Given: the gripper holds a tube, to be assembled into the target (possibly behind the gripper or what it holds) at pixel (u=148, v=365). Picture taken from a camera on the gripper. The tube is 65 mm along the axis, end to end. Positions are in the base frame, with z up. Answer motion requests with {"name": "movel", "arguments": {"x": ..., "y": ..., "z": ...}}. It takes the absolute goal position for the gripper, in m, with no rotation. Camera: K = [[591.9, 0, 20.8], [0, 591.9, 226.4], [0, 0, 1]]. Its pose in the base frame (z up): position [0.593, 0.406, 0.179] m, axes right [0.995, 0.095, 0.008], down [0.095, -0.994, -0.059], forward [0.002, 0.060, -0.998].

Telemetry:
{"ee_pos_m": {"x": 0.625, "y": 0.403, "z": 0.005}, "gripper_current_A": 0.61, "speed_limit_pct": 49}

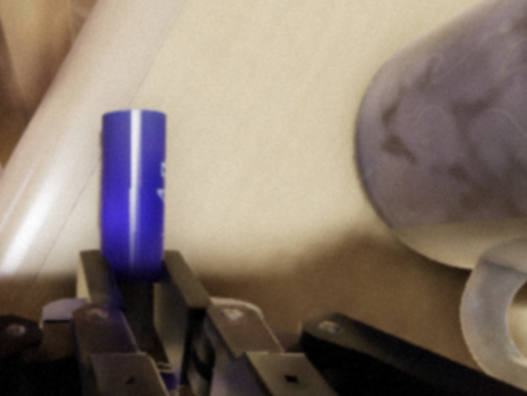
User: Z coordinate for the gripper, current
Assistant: 0.005 m
